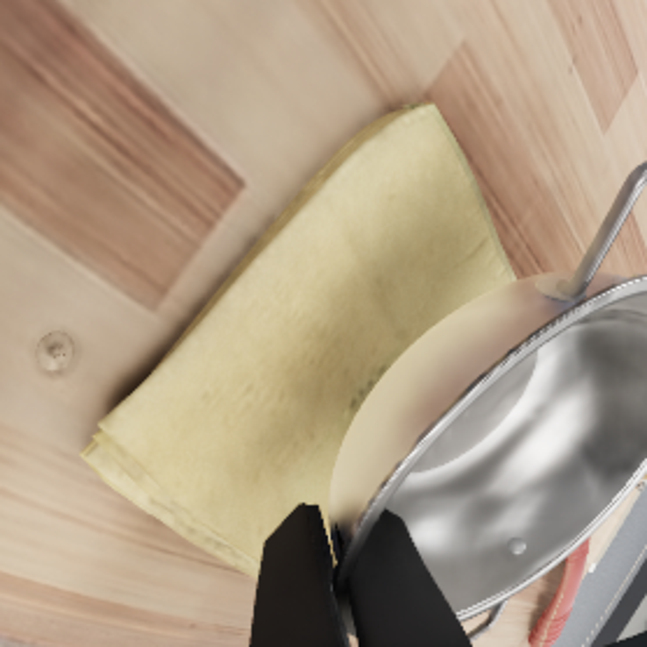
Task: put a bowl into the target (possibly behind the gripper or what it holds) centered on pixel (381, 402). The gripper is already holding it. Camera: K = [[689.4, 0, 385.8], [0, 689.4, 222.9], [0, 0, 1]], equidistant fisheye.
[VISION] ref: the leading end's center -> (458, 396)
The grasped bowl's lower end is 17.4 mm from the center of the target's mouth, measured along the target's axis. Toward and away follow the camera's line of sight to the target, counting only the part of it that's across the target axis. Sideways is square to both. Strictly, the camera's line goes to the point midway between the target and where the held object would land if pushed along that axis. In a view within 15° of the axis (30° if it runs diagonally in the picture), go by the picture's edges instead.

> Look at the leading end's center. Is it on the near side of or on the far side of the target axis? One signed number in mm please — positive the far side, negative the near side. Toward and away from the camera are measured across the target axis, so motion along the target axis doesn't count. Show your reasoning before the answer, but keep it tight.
Leading end at (458, 396), target at (381, 402)
Gap along the axis ≈ 17.4 mm
Pushed straight in, it lands at (404, 366)
Its miss has a component of 0.7 px to the far side
Scale that way ≈ 2.52 px/mm
Offset = 0.7 / 2.52 = 0.3 mm
Final answer: 0.3

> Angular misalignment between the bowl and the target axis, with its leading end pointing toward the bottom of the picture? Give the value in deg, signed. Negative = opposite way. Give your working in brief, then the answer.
Leading end at (458, 396)
30 mm back along its center line: (547, 487)
If it were straight, that would be at (570, 456)
The difference has a component of 38.2 px toward the bottom of the picture
At about 4.99 px/mm, that's 38.2 / 4.99 = 7.7 mm
Its tail end leans asin(7.7 / 30) = 15° that way, so its leading end points toward the top of the picture
Final answer: -15
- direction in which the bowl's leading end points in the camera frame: [-0.53, -0.47, 0.71]
